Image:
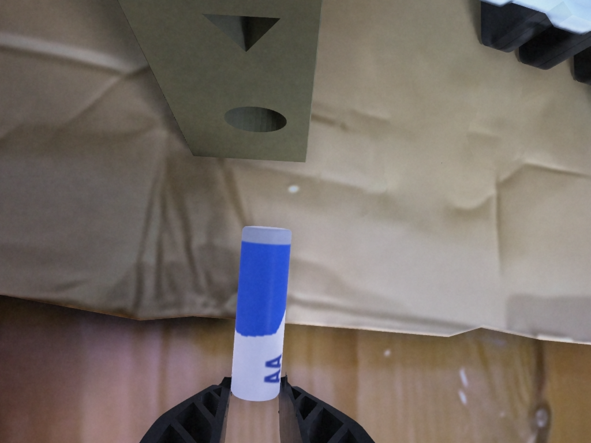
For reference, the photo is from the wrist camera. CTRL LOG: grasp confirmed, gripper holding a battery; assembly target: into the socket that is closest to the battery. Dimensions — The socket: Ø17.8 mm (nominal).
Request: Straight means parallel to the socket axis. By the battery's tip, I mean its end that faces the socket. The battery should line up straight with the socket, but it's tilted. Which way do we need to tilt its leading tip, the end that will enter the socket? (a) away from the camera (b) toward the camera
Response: a
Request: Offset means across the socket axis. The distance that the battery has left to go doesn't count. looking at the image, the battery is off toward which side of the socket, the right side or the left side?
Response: the right side
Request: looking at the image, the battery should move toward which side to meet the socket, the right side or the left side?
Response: the left side
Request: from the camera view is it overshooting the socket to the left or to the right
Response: to the right
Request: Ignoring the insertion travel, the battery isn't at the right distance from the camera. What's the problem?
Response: It's too far from the camera.
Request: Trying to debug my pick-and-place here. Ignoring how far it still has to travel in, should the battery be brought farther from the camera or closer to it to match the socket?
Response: Closer
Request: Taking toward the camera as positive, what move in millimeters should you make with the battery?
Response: 10.4 mm
